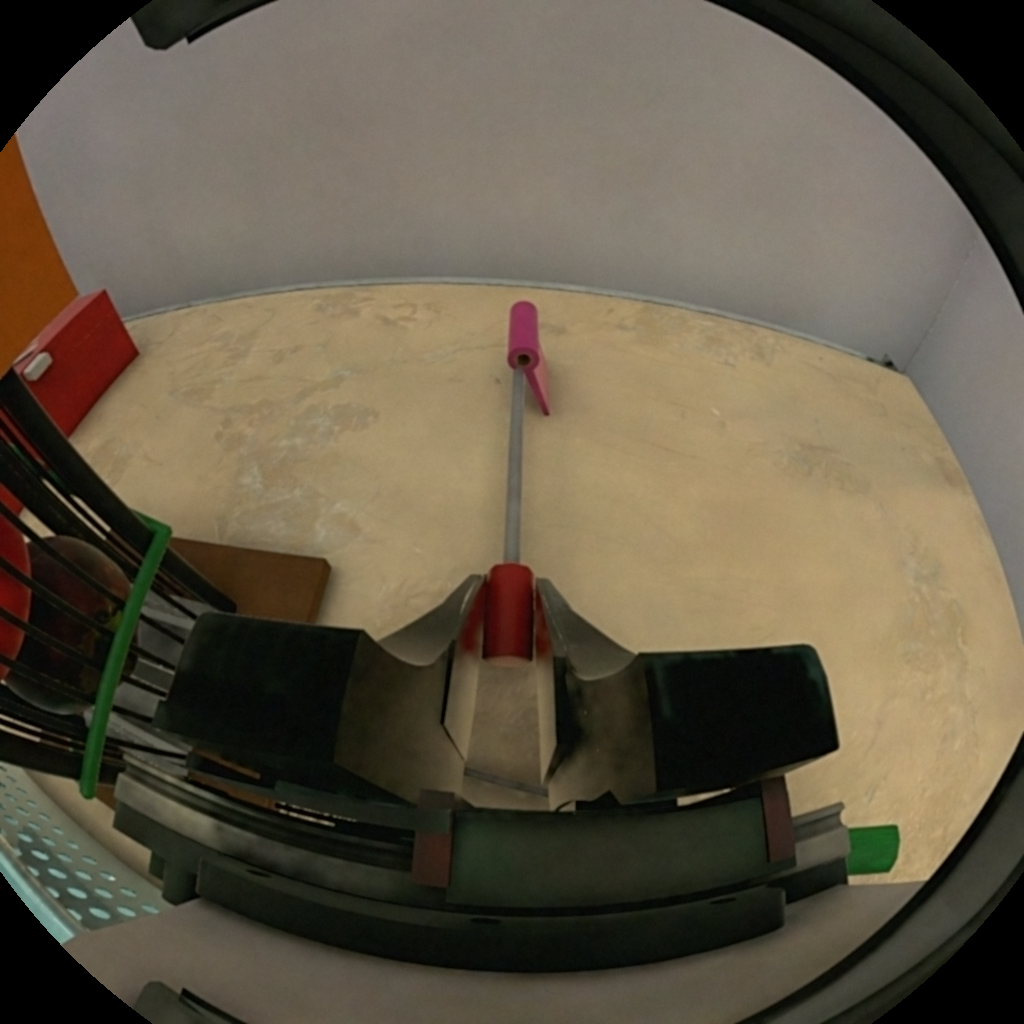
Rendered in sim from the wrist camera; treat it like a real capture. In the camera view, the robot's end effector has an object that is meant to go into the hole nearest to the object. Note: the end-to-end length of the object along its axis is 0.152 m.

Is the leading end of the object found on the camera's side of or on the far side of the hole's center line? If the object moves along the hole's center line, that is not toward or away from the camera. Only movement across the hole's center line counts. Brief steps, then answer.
Leading end at (518, 367), hole at (523, 360)
Gap along the axis ≈ 1.4 mm
Pushed straight in, it lands at (518, 365)
Its miss has a component of 5.9 px away from the camera
Scale that way ≈ 1.49 px/mm
Offset = 5.9 / 1.49 = 4.0 mm
=> Far side
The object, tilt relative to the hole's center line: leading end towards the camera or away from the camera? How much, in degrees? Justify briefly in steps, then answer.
Leading end at (518, 367)
50 mm back along its center line: (516, 434)
If it were straight, that would be at (517, 433)
The difference has a component of 0.6 px away from the camera
At about 1.54 px/mm, that's 0.6 / 1.54 = 0.4 mm
Its tail end leans asin(0.4 / 50) = 0° that way
=> 0°
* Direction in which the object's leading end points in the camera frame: [0.03, -0.83, 0.55]
